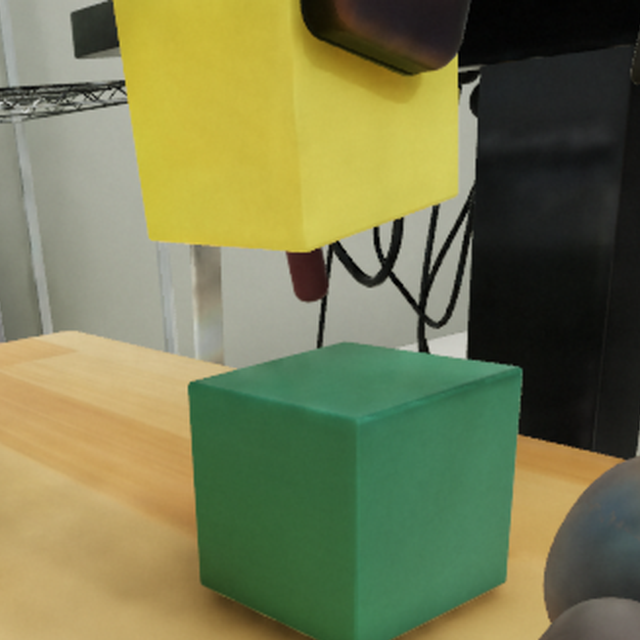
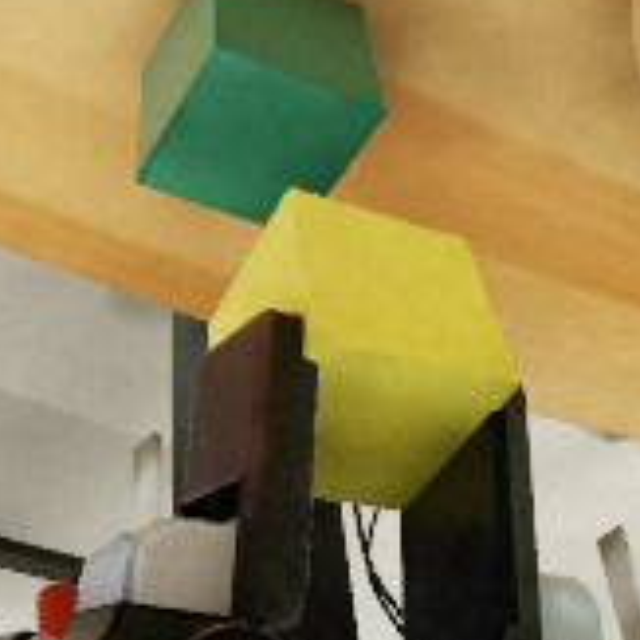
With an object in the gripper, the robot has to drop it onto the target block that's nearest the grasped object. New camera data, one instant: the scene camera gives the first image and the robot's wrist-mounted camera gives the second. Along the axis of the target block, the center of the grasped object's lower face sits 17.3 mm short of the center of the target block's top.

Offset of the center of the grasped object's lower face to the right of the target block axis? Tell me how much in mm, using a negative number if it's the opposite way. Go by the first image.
-6.2

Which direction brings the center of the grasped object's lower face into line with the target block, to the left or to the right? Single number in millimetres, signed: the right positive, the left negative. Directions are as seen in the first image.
6.2

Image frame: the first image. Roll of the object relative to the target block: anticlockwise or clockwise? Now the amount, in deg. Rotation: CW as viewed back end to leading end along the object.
anticlockwise, 2 deg

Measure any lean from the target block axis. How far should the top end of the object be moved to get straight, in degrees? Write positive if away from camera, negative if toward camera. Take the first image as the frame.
+6°

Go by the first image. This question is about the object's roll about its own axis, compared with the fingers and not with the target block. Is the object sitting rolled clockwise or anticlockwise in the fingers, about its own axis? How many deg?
anticlockwise, 2 deg

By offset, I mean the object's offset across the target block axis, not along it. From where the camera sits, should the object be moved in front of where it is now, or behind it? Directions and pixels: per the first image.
in front

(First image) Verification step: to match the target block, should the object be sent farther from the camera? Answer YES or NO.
NO

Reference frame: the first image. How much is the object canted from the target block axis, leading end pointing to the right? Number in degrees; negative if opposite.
3

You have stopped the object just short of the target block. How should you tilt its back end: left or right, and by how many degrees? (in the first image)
Right, 3°
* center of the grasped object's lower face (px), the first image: (299, 220)
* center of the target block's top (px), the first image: (350, 373)
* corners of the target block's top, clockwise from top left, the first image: (183, 381), (345, 339), (527, 366), (357, 420)
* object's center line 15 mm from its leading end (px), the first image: (289, 95)
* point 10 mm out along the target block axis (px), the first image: (350, 291)
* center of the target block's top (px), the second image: (259, 150)
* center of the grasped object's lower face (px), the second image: (335, 284)
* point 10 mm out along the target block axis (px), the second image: (263, 196)
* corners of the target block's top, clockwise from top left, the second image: (214, 44), (392, 112), (298, 238), (131, 184)
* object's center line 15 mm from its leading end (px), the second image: (350, 357)
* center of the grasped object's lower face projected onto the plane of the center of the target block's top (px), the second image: (323, 202)
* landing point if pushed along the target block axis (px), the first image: (301, 351)

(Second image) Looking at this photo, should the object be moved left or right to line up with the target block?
It should be moved left.
